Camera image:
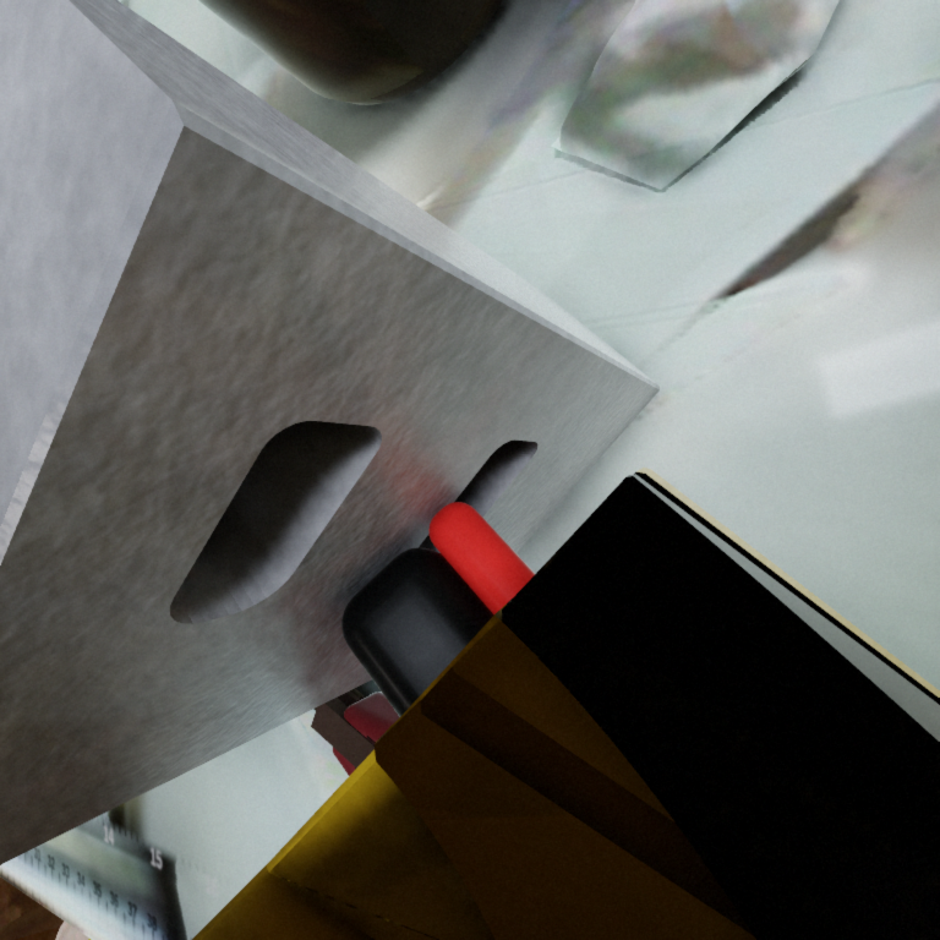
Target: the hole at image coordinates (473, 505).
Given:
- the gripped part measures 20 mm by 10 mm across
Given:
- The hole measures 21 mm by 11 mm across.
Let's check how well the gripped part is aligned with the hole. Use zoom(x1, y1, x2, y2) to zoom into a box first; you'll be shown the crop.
zoom(100, 260, 620, 780)
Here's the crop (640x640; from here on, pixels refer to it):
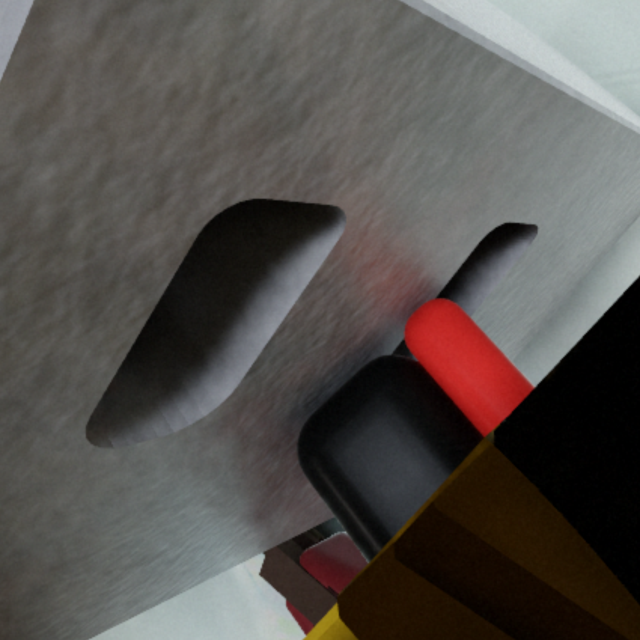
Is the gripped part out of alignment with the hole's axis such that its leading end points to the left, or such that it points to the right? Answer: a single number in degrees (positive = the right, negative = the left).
0
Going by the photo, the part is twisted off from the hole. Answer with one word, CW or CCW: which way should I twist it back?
CCW
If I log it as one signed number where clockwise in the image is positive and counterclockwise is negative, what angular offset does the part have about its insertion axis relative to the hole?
24°
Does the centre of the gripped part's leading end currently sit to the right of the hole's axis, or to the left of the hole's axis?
left
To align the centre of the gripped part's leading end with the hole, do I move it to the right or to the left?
right
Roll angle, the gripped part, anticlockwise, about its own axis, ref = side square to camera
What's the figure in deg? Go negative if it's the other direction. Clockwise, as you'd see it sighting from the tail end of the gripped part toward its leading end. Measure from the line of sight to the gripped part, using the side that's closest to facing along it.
9
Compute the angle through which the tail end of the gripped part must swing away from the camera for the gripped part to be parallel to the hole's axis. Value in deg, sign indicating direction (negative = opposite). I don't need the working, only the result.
-2
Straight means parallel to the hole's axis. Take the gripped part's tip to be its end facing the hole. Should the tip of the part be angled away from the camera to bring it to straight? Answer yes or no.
yes
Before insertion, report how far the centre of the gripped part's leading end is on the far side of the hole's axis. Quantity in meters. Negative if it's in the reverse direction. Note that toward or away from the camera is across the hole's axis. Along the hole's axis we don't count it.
-0.0044
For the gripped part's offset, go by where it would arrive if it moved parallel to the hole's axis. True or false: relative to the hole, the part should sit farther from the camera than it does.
True
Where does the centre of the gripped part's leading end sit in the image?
(372, 365)
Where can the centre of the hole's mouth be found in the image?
(458, 303)
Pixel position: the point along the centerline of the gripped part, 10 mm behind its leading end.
(441, 449)
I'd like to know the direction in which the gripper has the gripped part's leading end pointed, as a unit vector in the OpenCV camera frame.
[-0.65, -0.68, 0.35]
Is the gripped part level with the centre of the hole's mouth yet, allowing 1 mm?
yes
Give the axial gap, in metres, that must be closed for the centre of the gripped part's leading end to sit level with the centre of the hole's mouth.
0.0005 m
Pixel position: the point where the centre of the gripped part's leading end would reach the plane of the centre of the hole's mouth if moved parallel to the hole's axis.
(368, 361)
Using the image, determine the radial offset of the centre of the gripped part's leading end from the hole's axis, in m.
0.0110
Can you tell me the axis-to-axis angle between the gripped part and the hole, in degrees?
2
